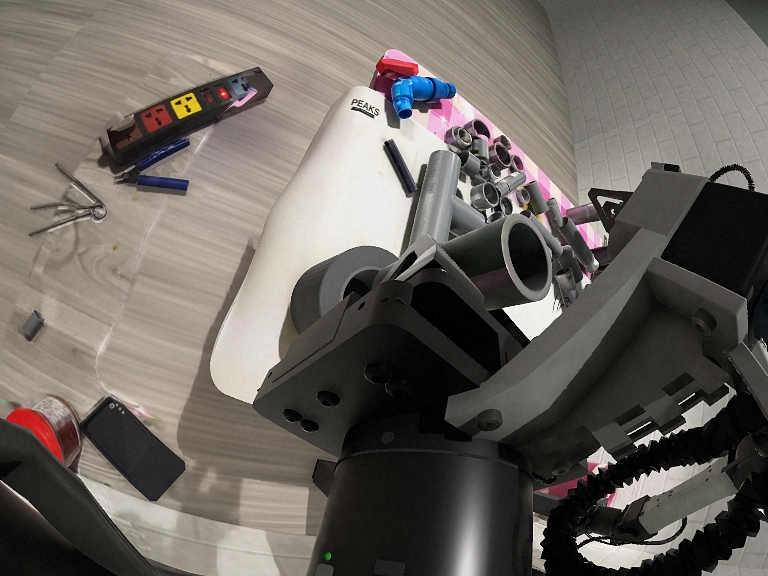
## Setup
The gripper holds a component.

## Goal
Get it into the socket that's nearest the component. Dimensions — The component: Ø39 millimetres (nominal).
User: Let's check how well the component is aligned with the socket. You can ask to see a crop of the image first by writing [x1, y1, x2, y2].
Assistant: [250, 130, 600, 480]
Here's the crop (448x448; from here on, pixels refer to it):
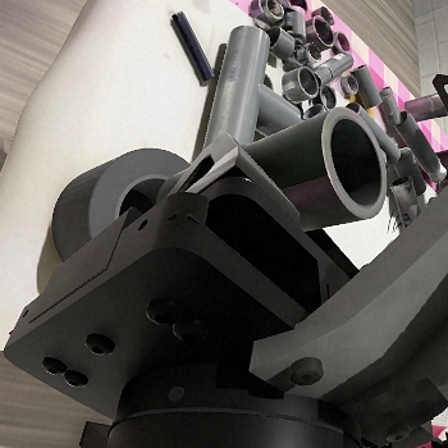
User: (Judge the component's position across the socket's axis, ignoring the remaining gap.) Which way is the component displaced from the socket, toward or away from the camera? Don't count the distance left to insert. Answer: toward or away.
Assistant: away
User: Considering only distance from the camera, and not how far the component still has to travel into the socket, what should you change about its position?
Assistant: Move it closer to the camera
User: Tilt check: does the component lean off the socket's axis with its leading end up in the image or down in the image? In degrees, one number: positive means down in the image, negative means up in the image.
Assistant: 5
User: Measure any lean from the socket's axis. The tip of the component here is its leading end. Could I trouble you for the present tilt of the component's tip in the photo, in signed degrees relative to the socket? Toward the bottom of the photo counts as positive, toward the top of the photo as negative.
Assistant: +5°
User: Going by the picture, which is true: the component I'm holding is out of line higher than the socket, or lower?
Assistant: higher
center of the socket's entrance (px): (158, 221)
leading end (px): (192, 212)
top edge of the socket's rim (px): (152, 177)
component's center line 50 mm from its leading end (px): (270, 188)
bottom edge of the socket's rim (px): (164, 265)
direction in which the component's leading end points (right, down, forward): [-0.53, 0.19, 0.83]
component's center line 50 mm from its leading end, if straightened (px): (272, 200)
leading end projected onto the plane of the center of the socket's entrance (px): (162, 216)
